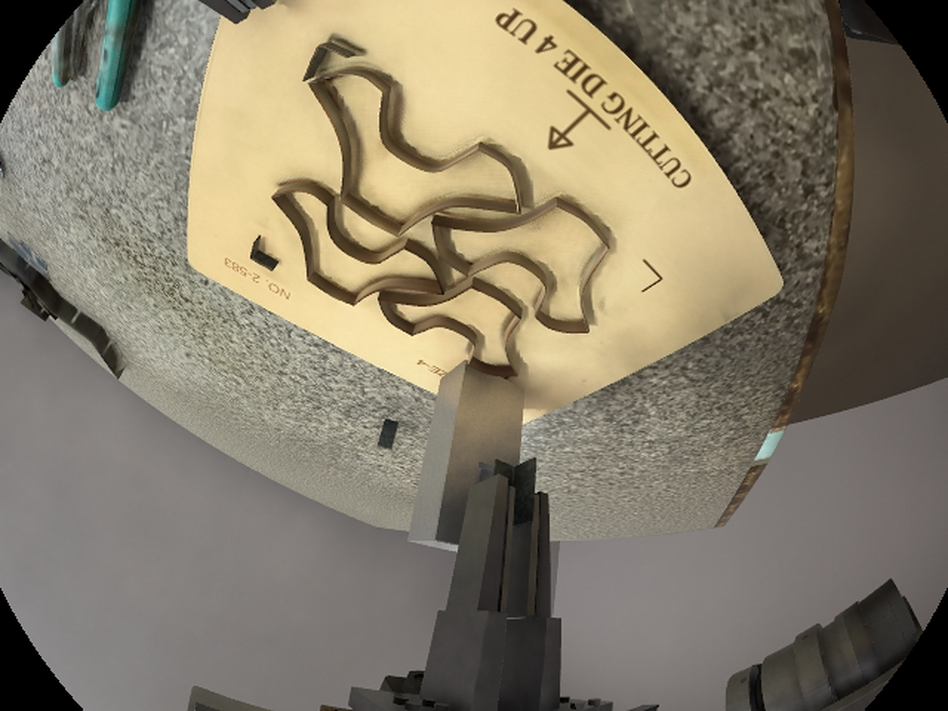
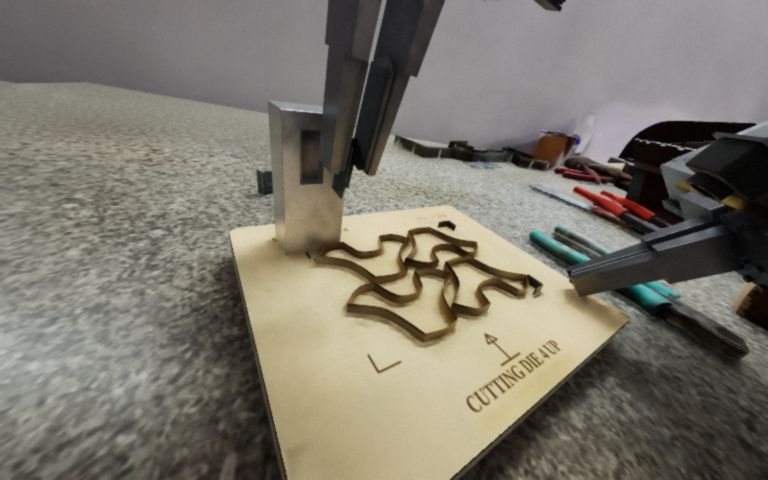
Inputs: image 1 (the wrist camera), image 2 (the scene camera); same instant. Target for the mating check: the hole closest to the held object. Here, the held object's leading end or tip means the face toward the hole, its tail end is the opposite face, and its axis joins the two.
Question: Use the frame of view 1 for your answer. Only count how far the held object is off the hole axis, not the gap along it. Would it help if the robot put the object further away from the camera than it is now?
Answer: Yes
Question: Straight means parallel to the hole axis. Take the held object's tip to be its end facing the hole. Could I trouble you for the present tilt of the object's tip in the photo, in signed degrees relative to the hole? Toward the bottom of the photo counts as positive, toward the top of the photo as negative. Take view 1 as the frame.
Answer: +6°
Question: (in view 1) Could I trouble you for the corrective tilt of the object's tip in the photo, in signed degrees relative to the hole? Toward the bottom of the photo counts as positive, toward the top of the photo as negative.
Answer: -6°
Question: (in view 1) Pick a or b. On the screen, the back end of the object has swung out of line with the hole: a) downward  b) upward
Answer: b
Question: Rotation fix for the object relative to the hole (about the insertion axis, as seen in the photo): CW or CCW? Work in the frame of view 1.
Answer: CCW
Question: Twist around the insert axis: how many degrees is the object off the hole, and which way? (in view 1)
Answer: 4°, clockwise
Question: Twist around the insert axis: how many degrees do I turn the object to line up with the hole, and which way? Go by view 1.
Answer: 4°, counterclockwise
